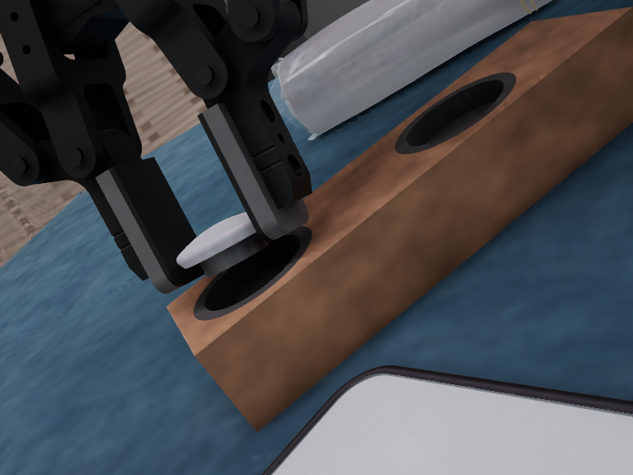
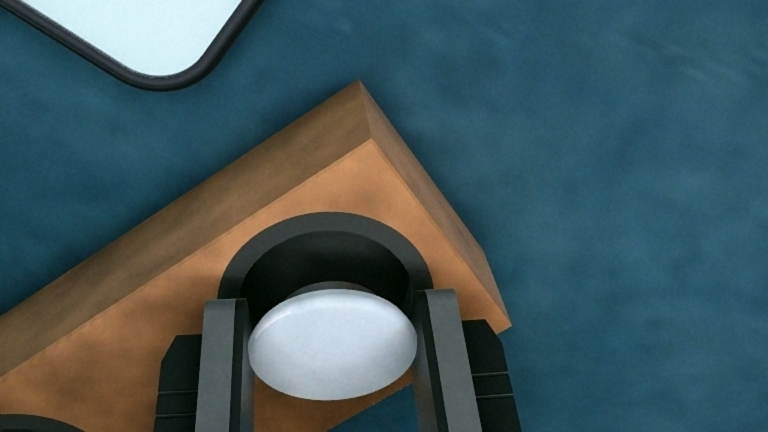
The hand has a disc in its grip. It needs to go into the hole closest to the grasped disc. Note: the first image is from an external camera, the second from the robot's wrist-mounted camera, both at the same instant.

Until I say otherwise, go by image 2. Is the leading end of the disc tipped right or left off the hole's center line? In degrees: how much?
right, 2°
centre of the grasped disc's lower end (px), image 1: (237, 260)
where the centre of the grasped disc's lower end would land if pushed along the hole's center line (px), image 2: (329, 297)
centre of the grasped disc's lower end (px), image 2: (331, 315)
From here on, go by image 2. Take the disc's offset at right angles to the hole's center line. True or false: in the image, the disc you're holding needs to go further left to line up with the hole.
True
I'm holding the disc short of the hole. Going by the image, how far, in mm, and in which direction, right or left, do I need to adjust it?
0.6 mm, left
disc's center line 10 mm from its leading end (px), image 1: (220, 229)
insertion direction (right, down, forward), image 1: [0.55, 0.77, 0.31]
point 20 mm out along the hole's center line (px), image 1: (209, 215)
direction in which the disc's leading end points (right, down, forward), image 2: [-0.09, -0.72, 0.69]
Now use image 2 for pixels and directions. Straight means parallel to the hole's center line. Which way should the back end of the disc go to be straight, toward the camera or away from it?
Toward the camera, by 15°.
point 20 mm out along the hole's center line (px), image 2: (333, 376)
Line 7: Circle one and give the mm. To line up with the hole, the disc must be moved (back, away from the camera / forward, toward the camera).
Back, away from the camera, 1.6 mm
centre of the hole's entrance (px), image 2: (327, 305)
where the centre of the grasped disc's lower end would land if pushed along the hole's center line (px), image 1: (249, 275)
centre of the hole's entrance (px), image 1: (252, 271)
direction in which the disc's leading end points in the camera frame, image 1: [0.47, 0.88, 0.08]
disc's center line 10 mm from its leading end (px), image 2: (333, 361)
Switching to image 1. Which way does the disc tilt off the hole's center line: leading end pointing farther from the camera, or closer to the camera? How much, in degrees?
closer, 13°
